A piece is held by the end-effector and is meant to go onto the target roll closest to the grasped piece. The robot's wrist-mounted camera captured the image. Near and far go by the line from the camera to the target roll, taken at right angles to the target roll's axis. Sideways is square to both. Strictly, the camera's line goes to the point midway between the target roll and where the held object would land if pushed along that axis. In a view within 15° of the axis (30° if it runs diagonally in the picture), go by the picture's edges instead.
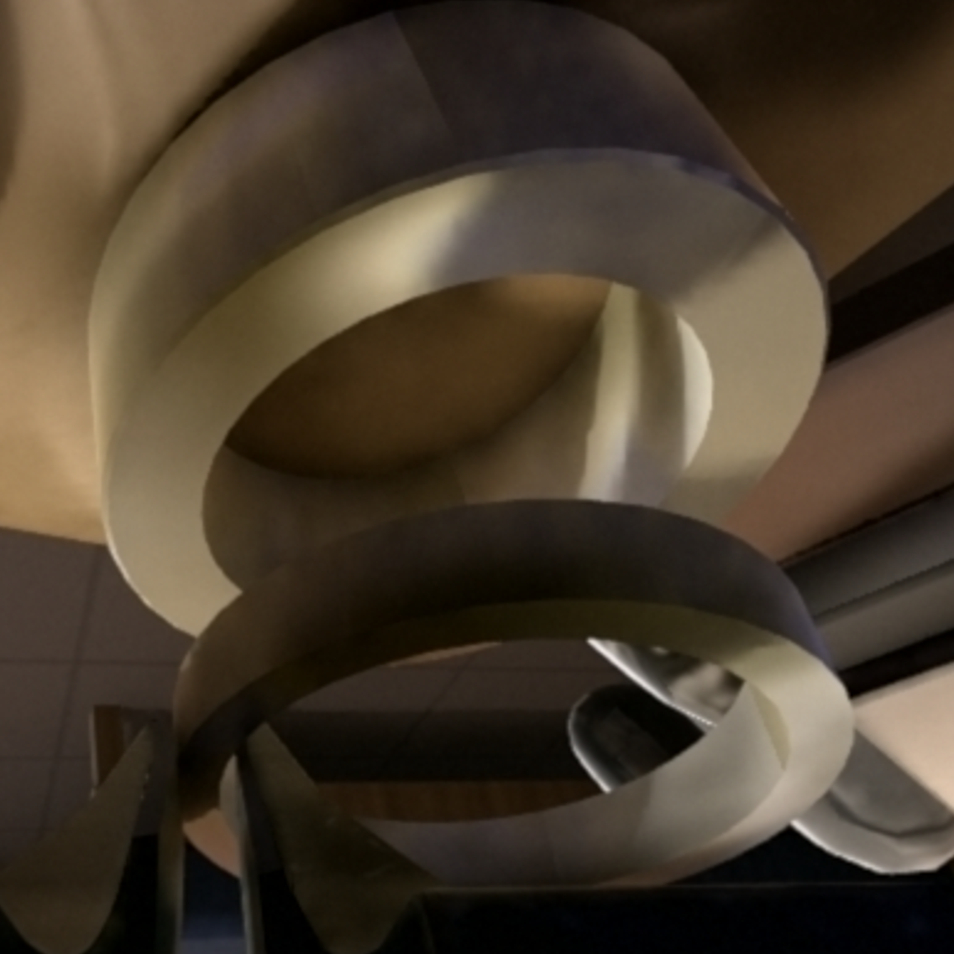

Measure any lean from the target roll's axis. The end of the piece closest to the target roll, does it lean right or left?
It leans right.
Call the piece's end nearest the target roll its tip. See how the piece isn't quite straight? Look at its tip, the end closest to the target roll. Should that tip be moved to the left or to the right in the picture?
Left
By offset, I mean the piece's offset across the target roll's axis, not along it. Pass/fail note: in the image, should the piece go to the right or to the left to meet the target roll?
To the right
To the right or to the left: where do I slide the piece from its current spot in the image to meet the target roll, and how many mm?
To the right, 7 mm
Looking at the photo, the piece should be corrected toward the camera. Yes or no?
Yes
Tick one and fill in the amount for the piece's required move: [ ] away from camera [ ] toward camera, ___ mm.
Toward camera, 13 mm
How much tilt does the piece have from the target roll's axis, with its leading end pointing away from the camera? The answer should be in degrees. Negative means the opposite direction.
6
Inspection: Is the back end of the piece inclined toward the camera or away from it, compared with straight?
The back end is inclined 6° toward the camera.
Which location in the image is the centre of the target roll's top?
(446, 488)
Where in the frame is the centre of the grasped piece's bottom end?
(469, 710)
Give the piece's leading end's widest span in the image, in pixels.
637 px
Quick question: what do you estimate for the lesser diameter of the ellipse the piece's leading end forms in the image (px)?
330 px
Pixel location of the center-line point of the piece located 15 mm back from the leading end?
(486, 799)
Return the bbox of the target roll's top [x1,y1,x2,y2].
[102, 153, 831, 671]
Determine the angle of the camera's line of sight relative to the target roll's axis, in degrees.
52 degrees
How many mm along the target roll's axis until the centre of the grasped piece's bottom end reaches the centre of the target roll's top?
32 mm
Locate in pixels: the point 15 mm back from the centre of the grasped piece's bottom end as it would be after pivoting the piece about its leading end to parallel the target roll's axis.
(498, 801)
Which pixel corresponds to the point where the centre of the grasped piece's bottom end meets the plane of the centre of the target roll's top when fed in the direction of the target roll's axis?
(418, 547)
